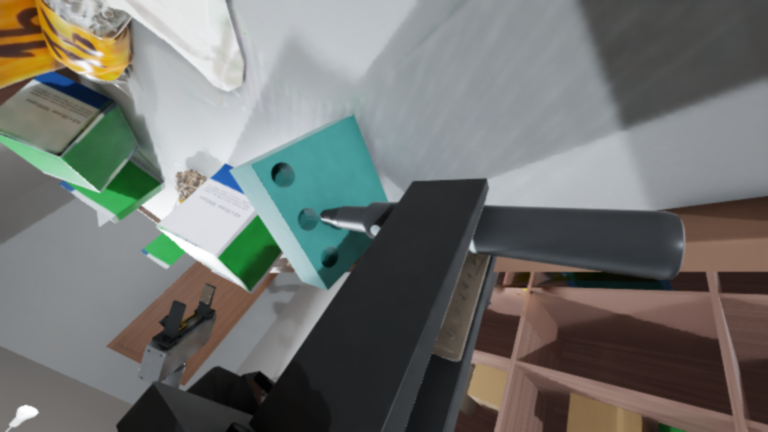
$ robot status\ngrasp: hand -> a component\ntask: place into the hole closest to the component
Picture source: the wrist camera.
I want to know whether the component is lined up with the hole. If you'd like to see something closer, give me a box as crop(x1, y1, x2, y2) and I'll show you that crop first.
crop(290, 160, 390, 260)
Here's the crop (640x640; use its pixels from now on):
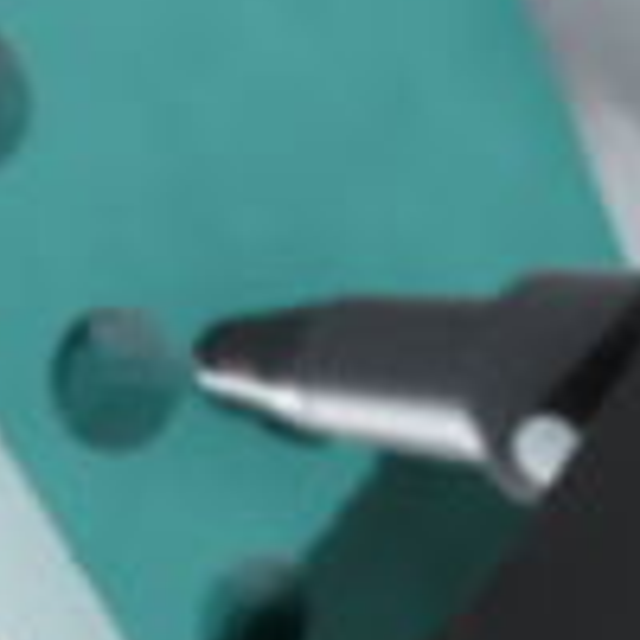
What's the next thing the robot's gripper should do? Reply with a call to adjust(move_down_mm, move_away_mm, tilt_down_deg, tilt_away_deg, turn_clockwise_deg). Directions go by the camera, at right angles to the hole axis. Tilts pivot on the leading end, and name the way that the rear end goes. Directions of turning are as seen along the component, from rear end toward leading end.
adjust(2.4, -0.4, -2, -4, 0)
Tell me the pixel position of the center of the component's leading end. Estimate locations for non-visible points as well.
(197, 353)
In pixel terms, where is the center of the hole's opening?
(118, 379)
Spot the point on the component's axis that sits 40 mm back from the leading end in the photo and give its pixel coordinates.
(594, 387)
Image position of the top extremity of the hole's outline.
(122, 305)
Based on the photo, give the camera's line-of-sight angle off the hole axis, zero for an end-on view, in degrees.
33°
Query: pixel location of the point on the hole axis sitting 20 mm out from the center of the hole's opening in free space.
(267, 387)
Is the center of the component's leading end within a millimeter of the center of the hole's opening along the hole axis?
no
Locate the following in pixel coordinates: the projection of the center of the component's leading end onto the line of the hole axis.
(191, 383)
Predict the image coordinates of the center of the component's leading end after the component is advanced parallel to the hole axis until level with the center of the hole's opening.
(123, 350)
